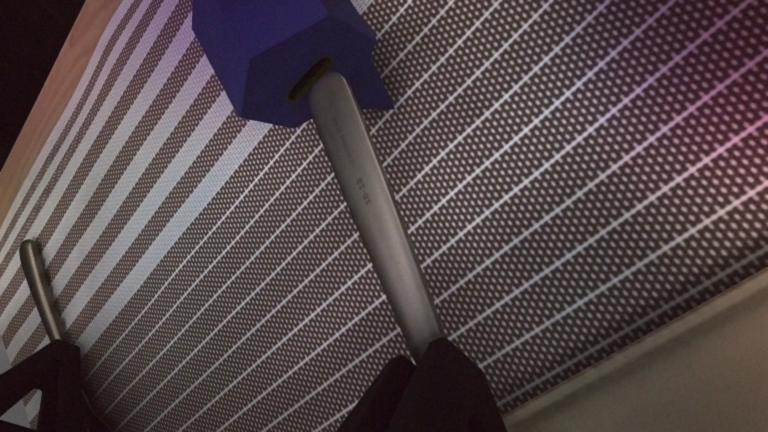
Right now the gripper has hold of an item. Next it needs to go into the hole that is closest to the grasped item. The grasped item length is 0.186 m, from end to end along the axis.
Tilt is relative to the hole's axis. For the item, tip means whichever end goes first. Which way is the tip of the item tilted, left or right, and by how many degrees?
Right, 8 degrees
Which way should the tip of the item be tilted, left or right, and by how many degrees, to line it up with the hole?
Left, 8 degrees
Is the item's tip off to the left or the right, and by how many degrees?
The right, 8°
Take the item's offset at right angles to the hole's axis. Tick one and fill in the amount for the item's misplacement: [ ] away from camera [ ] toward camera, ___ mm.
Toward camera, 8.2 mm
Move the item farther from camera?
Yes
